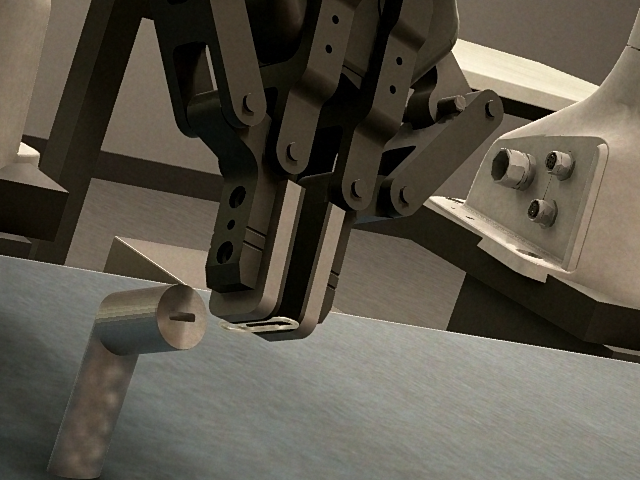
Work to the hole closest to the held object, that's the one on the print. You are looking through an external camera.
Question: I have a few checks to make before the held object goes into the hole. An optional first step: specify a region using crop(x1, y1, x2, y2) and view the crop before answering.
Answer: crop(90, 250, 290, 450)
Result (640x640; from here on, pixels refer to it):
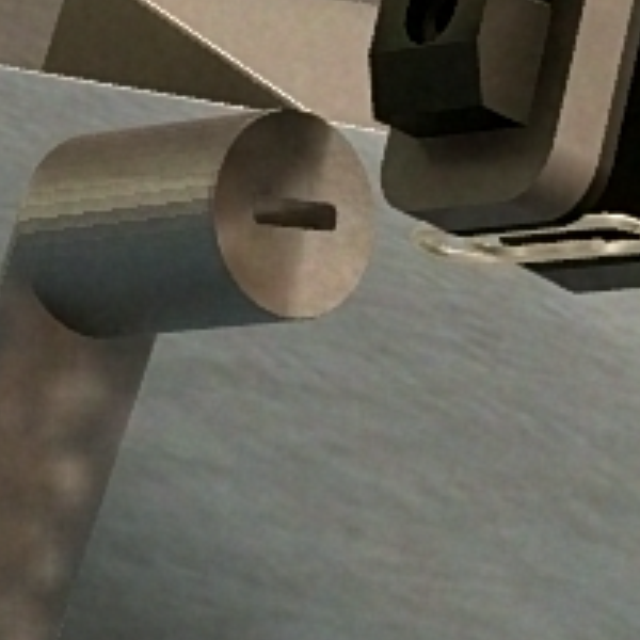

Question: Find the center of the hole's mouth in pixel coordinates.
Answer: (295,213)

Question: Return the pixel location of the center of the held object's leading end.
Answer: (426,248)

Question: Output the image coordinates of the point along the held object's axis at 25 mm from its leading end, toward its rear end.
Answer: (621,230)

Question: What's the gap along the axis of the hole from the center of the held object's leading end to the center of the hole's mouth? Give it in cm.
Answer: 1.17 cm

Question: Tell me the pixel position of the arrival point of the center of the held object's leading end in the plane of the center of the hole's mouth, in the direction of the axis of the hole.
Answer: (337,257)

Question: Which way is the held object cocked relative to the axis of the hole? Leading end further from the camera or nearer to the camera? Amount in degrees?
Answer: Further, 1°

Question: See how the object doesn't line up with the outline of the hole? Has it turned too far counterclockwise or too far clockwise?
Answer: clockwise

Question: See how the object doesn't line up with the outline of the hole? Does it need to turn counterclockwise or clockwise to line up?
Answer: counterclockwise

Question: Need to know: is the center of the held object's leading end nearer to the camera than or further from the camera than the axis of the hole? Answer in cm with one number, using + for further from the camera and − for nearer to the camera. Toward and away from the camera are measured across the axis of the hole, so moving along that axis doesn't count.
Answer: 0.43

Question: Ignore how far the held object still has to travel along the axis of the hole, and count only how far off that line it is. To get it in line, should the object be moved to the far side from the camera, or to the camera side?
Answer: To the camera side, 4.3 mm.

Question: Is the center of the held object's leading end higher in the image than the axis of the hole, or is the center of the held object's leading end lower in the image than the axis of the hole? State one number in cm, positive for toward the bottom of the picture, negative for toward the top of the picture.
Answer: 0.42

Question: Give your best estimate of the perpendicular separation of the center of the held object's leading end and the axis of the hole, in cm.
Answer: 0.60 cm
